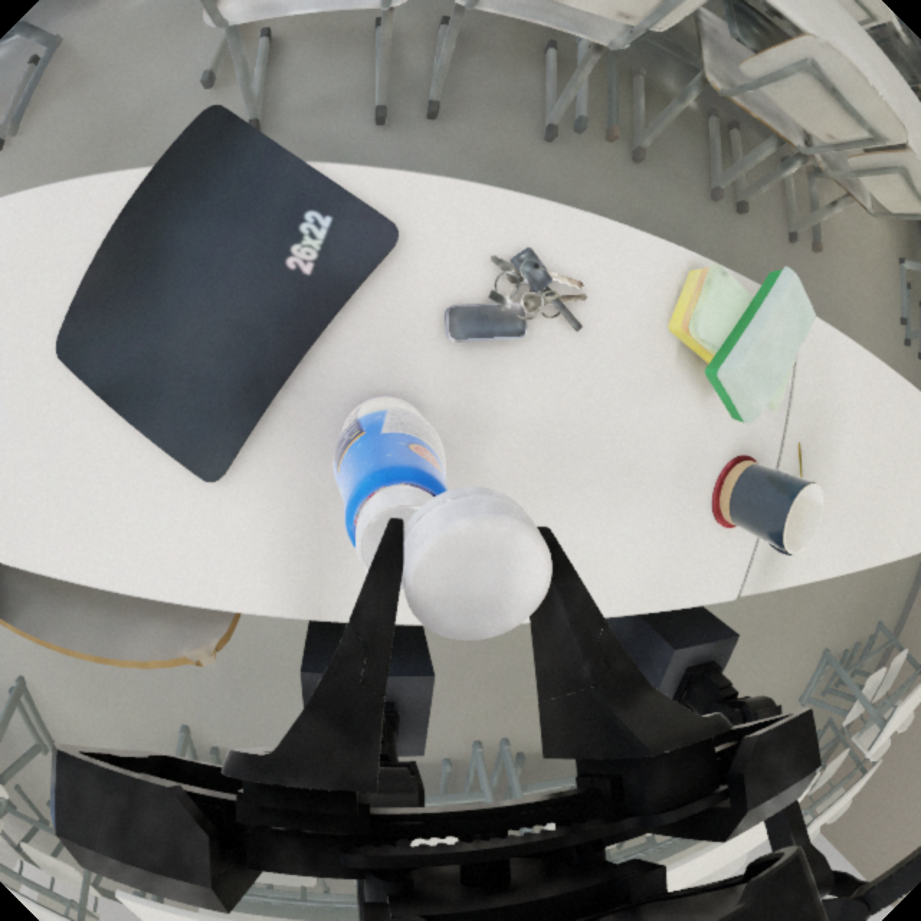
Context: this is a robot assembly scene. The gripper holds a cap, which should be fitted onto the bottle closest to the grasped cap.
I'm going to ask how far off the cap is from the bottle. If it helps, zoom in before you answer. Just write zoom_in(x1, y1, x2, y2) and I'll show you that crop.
zoom_in(260, 360, 580, 680)
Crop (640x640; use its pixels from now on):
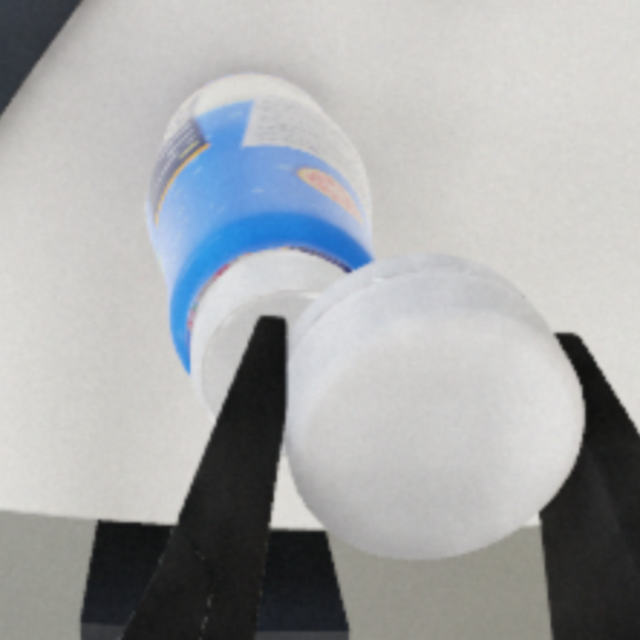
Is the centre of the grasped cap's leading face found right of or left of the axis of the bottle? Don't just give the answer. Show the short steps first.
Leading end at (414, 377), bottle at (291, 375)
Gap along the axis ≈ 20.0 mm
Pushed straight on, it lands at (388, 328)
Its miss has a component of 107.4 px right
Scale that way ≈ 5.87 px/mm
Offset = 107.4 / 5.87 = 18.3 mm
=> Right
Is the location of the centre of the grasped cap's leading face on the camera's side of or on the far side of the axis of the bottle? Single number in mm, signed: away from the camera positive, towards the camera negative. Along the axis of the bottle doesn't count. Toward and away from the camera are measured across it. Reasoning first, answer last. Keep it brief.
Leading end at (414, 377), bottle at (291, 375)
Gap along the axis ≈ 20.0 mm
Pushed straight on, it lands at (388, 328)
Its miss has a component of 12.9 px towards the camera
Scale that way ≈ 5.32 px/mm
Offset = 12.9 / 5.32 = 2.4 mm
=> -2.4
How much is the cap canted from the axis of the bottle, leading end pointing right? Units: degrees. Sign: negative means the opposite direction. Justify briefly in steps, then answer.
Leading end at (414, 377)
20 mm back along its center line: (443, 451)
If it were straight, that would be at (448, 441)
The difference has a component of 7.0 px left
At about 7.77 px/mm, that's 7.0 / 7.77 = 0.9 mm
Its rear end leans asin(0.9 / 20) = 3° that way, so its leading end points right
=> 3
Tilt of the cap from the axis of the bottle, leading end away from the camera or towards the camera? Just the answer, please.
Towards
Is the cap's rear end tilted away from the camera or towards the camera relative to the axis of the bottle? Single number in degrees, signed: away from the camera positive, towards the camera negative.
4
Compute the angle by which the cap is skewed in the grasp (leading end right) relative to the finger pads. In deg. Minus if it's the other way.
-1
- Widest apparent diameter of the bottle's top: 190 px
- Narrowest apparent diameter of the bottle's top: 169 px
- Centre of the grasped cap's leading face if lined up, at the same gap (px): (303, 430)
